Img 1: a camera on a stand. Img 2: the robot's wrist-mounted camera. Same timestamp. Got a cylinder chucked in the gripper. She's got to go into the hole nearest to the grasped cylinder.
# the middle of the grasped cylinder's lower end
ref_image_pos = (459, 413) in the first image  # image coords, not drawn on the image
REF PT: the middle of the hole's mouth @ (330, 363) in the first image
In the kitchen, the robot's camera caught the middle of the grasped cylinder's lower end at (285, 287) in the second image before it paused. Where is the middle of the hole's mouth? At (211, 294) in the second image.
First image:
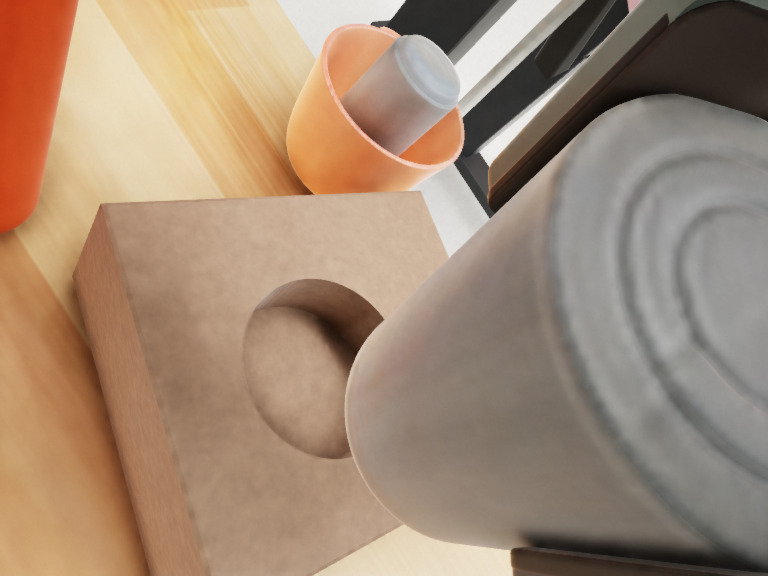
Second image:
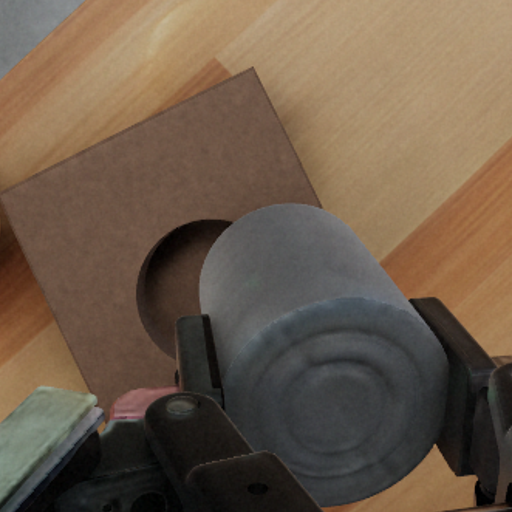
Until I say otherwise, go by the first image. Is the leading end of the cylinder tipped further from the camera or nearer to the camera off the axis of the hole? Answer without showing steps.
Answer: Further

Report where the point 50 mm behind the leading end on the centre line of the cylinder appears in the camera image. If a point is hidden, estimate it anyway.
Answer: (668, 339)

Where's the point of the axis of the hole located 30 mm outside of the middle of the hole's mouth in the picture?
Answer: (402, 320)

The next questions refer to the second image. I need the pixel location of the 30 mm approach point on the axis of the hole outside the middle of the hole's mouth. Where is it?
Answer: (206, 307)

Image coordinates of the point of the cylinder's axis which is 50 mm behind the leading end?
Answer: (325, 380)

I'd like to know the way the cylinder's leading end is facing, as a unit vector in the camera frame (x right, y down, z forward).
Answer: [0.01, -0.25, 0.97]

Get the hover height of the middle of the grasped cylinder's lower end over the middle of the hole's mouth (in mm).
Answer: 38.4 mm

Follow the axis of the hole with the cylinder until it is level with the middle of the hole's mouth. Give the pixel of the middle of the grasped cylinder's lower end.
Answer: (279, 273)

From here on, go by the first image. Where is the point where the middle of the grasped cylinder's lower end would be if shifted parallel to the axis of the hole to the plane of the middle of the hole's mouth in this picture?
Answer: (349, 451)

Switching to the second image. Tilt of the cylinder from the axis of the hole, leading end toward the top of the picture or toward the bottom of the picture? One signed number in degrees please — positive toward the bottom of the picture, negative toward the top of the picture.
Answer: -15

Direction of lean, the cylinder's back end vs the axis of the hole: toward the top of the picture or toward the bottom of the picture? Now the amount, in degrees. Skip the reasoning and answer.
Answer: Down, 15°

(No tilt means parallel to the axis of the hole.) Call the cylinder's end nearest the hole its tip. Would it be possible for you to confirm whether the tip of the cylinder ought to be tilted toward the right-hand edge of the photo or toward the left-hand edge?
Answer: It ought to be tilted toward the right-hand edge.

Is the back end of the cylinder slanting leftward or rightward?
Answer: It slants rightward.
